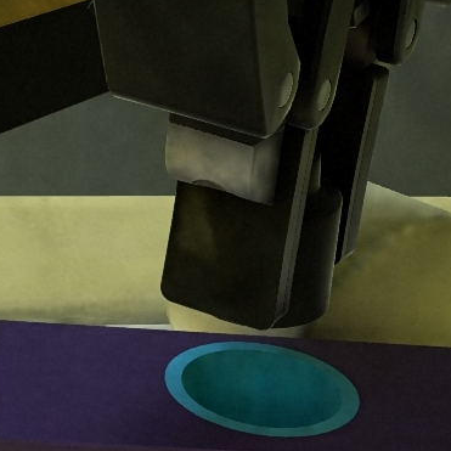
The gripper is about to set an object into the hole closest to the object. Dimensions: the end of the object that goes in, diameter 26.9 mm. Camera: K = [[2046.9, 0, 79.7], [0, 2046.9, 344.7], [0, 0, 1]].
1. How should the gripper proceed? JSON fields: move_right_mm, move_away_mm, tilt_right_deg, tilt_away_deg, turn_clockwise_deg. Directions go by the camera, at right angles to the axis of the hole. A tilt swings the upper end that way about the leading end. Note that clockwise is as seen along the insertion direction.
{"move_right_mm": 4.0, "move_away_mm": -1.4, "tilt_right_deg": 0, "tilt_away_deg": 1, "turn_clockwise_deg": 0}
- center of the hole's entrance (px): (262, 387)
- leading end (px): (254, 295)
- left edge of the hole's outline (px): (180, 374)
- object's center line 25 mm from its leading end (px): (274, 166)
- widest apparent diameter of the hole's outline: 163 px
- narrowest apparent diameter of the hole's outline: 75 px
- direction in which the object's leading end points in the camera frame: [-0.10, 0.88, 0.47]
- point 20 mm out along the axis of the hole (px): (278, 288)
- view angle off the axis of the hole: 63°
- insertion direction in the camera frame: [-0.10, 0.89, 0.45]
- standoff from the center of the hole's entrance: 17.3 mm
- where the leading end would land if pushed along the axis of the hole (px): (240, 380)
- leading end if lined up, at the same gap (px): (275, 302)
